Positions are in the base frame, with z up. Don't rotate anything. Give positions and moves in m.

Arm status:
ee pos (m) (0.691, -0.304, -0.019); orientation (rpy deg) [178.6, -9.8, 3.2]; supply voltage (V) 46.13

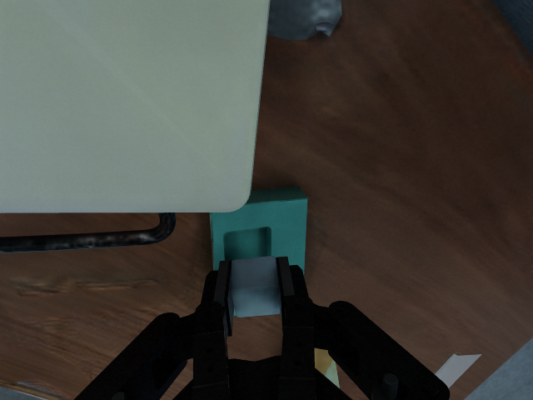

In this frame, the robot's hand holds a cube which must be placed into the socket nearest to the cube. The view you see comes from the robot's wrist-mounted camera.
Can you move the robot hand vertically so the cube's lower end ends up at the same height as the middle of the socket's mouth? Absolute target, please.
(0.691, -0.304, -0.046)
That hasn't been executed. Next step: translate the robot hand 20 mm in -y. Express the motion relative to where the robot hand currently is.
(0.000, -0.020, 0.000)
